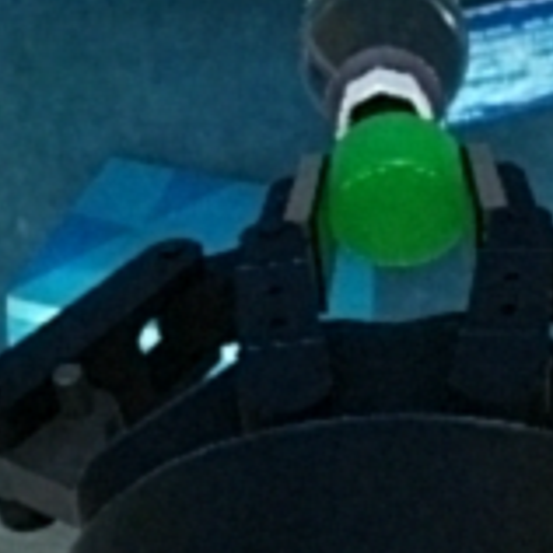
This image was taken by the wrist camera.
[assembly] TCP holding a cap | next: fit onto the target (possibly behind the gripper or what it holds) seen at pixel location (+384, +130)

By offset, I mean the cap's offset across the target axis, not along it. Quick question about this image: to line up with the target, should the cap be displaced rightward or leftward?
It should be displaced leftward.
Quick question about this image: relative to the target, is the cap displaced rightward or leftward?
It's displaced rightward.
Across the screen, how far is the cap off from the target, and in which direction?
2.5 mm to the right
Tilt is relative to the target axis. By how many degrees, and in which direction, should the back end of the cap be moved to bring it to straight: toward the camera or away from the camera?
14.8°, toward the camera
